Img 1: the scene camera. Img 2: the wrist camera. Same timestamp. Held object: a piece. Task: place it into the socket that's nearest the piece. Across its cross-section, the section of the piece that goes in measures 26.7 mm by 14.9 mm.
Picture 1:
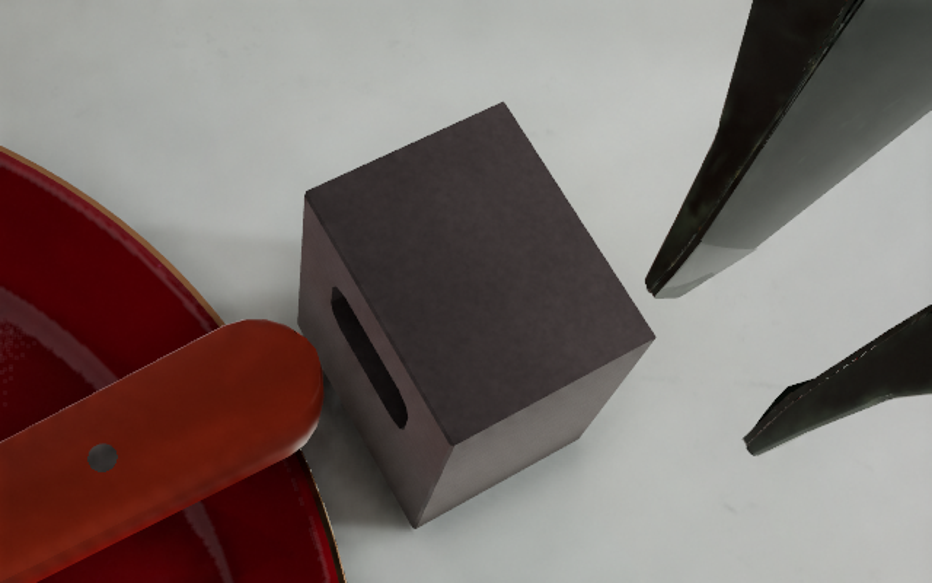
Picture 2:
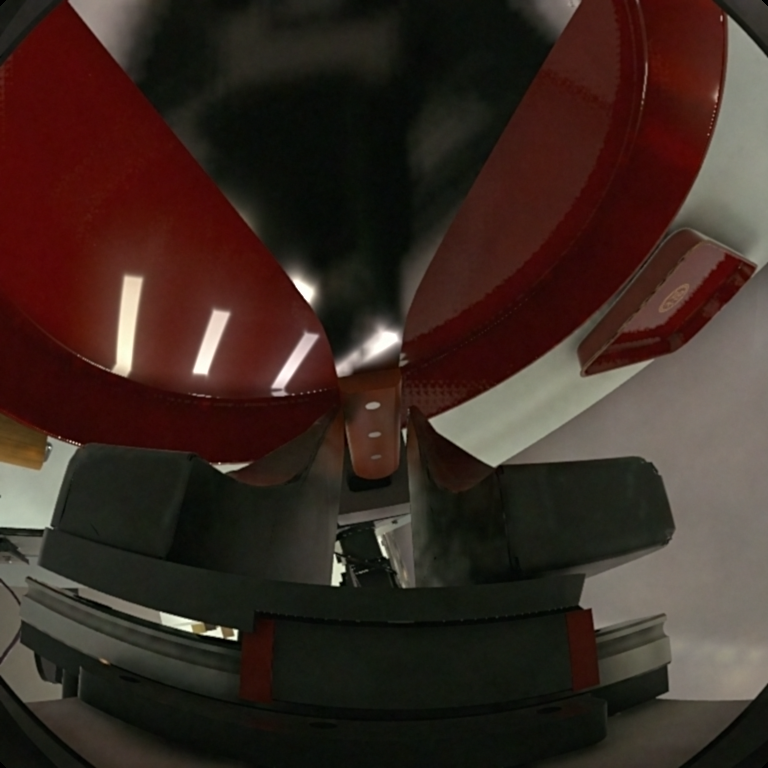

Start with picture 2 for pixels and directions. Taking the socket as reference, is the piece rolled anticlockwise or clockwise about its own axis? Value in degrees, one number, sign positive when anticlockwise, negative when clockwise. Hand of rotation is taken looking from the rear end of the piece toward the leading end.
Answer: -2

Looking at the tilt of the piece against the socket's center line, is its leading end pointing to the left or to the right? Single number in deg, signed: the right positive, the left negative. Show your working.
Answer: Leading end at (375, 467)
50 mm back along its center line: (373, 437)
If it were straight, that would be at (374, 438)
The difference has a component of 1.0 px to the left
At about 2.04 px/mm, that's 1.0 / 2.04 = 0.5 mm
Its rear end leans asin(0.5 / 50) = 1° that way, so its leading end points to the right
So: 1

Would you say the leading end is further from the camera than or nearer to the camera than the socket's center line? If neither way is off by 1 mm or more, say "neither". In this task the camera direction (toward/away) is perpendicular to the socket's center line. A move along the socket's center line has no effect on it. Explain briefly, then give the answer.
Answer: Picture 2: leading end at (375, 467), socket at (369, 476)
Picture 1: leading end at (314, 361), socket at (368, 358)
Let g be the gap along the axis, d the offset away from picture 2's camera, and s the offset to the right in picture 2
s ≈ 4.7 mm
In picture 2 it looks 5.4 mm out along the axis: 0.26 g + 0.96 d - 0.04 s = 5.4
In picture 1 it looks 9.5 mm out along the axis: 0.98 g + 0.21 d + 0.03 s = 9.5
Solving: g = 8.8 mm, d = 3.4 mm
So: further

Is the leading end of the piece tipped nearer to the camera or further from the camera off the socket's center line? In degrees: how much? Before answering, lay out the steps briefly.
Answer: If it were straight, the piece would be seen about 17° from end-on
It's seen about 17° from end-on
Its rear end leans 17 - 17 = 0°
So: 0°

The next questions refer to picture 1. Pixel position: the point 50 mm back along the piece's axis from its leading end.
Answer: (69, 486)

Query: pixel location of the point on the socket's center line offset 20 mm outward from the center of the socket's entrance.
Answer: (274, 405)

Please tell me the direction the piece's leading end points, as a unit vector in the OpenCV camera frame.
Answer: [0.85, -0.44, 0.30]

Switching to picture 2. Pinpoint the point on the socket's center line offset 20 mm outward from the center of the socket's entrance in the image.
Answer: (368, 467)

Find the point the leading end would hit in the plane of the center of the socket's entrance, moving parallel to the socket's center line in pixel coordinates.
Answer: (376, 470)

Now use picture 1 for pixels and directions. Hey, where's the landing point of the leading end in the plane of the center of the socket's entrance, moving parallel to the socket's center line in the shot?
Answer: (354, 341)

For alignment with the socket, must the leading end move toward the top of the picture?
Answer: no
